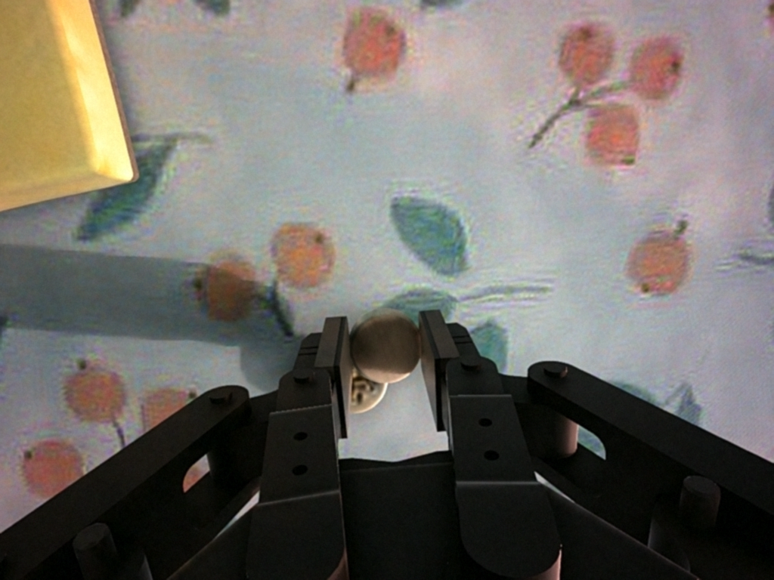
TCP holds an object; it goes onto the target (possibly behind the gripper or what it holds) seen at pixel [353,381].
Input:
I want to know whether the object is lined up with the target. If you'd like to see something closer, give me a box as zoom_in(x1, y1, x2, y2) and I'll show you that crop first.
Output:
zoom_in(230, 160, 520, 450)
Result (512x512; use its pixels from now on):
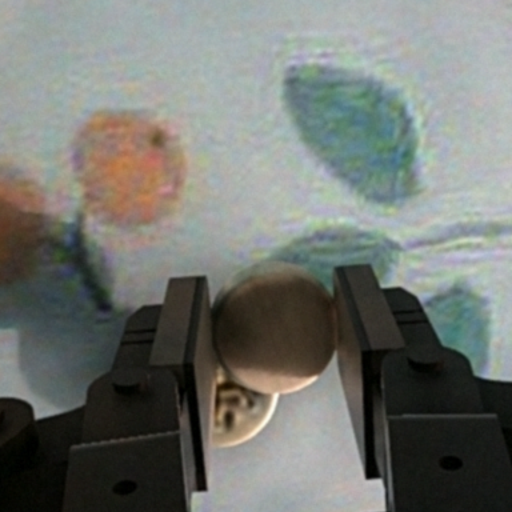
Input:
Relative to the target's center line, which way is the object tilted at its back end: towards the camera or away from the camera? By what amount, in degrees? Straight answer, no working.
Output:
3° away
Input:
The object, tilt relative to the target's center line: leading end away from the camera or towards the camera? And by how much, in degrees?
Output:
3° towards
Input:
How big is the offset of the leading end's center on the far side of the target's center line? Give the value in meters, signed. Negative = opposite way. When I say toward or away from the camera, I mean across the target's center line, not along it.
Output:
-0.013
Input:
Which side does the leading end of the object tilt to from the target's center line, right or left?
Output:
right
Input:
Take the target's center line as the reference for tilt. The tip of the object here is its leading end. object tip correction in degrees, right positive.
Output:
-4
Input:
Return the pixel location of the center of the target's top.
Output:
(218, 391)
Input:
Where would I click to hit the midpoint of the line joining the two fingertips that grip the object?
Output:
(274, 333)
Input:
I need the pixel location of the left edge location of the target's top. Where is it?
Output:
(159, 403)
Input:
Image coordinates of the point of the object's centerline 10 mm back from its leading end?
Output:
(274, 334)
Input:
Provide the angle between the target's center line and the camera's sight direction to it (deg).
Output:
17
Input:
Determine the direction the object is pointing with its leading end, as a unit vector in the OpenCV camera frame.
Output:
[-0.02, -0.17, 0.98]
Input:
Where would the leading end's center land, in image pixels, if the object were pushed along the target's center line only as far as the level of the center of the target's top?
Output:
(272, 316)
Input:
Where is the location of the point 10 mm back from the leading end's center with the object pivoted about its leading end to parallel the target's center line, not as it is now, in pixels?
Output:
(277, 331)
